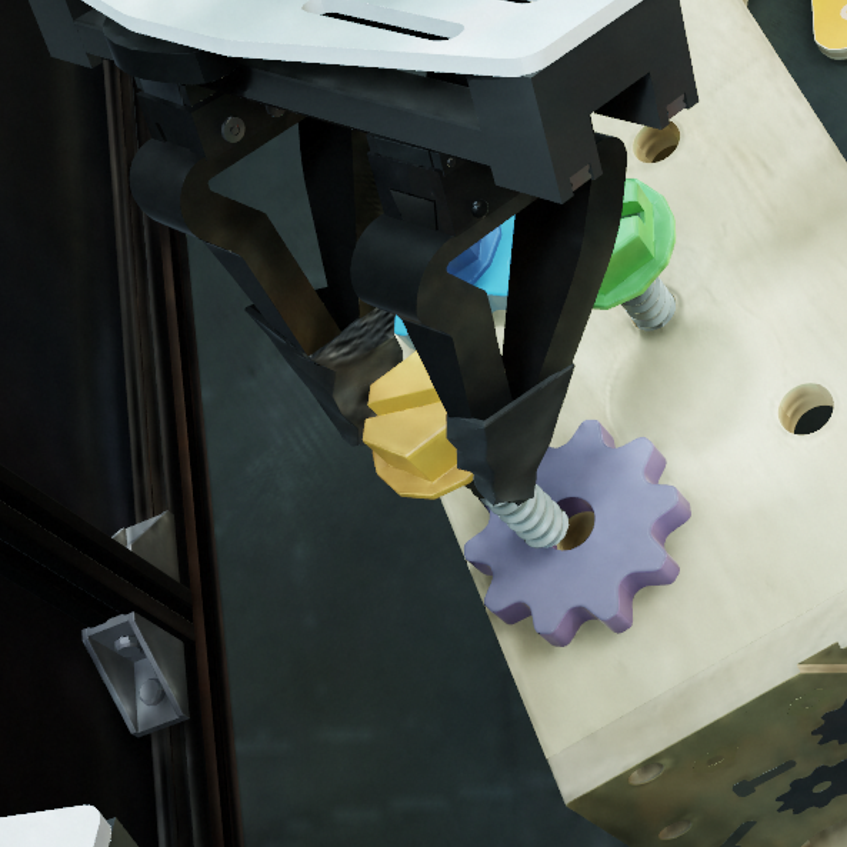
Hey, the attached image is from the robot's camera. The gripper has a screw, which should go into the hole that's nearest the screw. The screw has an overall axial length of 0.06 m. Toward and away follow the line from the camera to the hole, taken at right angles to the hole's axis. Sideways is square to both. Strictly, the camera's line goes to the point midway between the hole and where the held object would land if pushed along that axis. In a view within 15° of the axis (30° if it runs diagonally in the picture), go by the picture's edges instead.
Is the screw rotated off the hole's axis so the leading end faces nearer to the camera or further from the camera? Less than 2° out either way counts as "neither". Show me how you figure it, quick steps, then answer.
If it were straight, the screw would be seen about 34° from end-on
It's seen about 41° from end-on
Its rear end leans 41 - 34 = 7° further from the camera, so its leading end points nearer to the camera
Answer: nearer
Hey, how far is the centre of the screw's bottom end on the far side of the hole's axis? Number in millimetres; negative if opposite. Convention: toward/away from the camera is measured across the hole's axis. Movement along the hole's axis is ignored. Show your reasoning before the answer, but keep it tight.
Leading end at (548, 528), hole at (567, 523)
Gap along the axis ≈ 2.0 mm
Pushed straight in, it lands at (551, 531)
Its miss has a component of 6.0 px further from the camera
Scale that way ≈ 3.59 px/mm
Offset = 6.0 / 3.59 = 1.7 mm
Answer: 1.7
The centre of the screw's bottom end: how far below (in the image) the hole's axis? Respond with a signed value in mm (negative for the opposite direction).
3.9
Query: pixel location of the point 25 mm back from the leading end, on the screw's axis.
(494, 476)
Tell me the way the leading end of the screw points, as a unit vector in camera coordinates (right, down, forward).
[0.49, 0.49, 0.72]
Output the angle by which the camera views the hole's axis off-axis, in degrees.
34
